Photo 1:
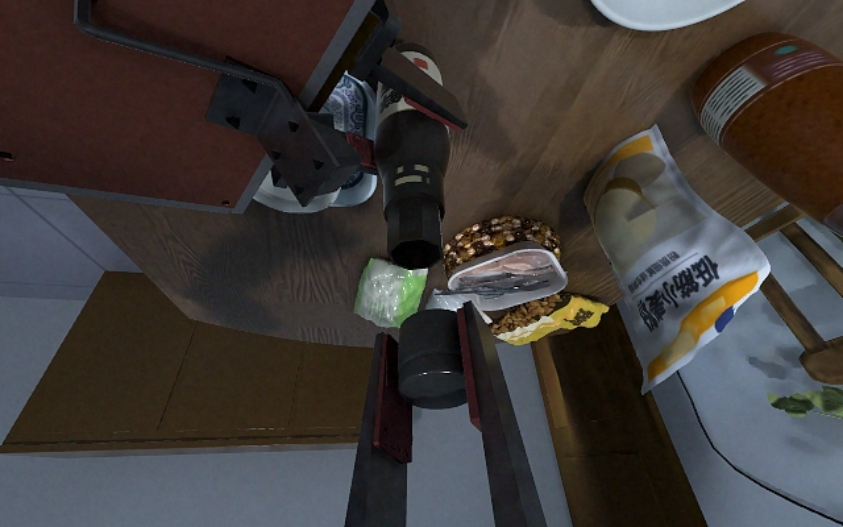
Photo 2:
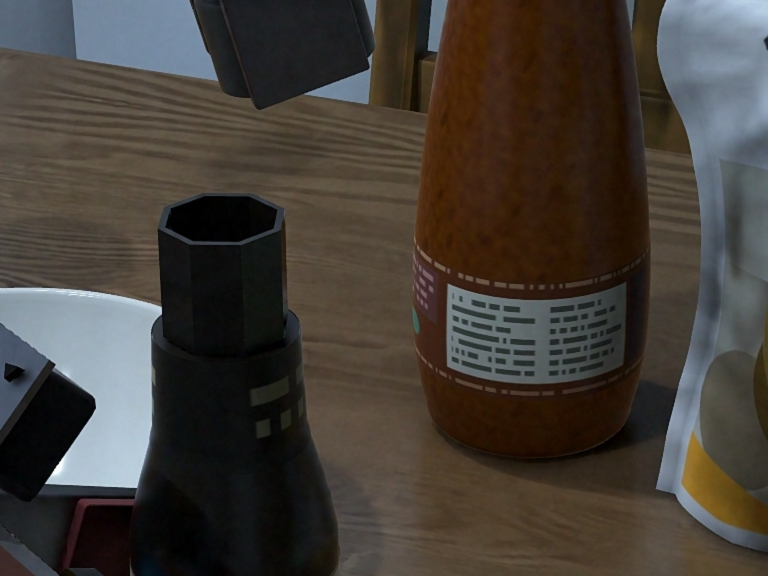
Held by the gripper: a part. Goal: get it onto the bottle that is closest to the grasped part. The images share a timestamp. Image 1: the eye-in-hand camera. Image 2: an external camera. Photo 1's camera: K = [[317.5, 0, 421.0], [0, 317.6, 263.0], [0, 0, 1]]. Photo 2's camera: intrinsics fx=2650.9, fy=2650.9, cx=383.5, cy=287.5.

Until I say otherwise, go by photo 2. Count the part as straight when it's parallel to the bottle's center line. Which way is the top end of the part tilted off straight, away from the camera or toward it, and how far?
Away from the camera, 2.8 degrees
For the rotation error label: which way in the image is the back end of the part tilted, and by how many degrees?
Left, 14.6°
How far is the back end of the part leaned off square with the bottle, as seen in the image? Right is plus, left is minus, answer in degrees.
-14.6°
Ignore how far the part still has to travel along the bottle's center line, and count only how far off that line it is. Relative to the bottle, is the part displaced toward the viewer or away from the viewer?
Away from the viewer
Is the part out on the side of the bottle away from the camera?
Yes
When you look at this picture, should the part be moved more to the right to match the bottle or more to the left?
left
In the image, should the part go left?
Yes
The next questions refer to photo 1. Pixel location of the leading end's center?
[435, 332]
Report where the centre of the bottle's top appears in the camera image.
[416, 255]
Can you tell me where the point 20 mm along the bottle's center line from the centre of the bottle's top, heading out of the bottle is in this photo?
[417, 295]
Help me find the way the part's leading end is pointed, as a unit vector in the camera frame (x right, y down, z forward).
[-0.02, -0.67, 0.74]
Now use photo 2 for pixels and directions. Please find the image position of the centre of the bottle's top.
[222, 218]
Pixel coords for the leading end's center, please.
[297, 63]
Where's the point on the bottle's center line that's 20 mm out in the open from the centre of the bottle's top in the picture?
[218, 123]
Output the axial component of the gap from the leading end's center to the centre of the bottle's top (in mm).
30.6 mm
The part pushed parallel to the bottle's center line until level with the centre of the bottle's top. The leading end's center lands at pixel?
[301, 208]
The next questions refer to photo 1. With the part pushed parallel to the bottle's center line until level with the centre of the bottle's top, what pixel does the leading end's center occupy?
[431, 271]
